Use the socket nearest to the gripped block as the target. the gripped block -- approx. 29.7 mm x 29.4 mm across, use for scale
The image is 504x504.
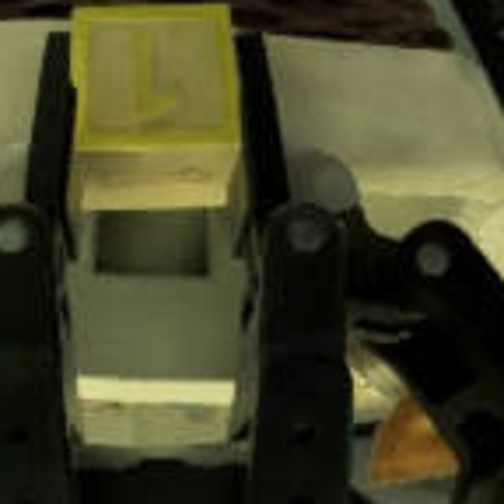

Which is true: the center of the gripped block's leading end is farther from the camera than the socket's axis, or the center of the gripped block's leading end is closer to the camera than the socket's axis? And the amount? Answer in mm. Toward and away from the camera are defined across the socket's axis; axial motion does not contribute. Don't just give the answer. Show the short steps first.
Leading end at [151, 144], socket at [154, 219]
Gap along the axis ≈ 35.1 mm
Pushed straight in, it lands at [147, 212]
Its miss has a component of 6.2 px farther from the camera
Scale that way ≈ 3.5 px/mm
Offset = 6.2 / 3.5 = 1.8 mm
Final answer: 1.8 mm farther
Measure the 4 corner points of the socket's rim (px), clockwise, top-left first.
[97, 162], [214, 167], [216, 278], [87, 273]
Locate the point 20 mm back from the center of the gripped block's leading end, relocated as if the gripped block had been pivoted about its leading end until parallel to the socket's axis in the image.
[154, 91]
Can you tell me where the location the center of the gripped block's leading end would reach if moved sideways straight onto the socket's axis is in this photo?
[159, 152]
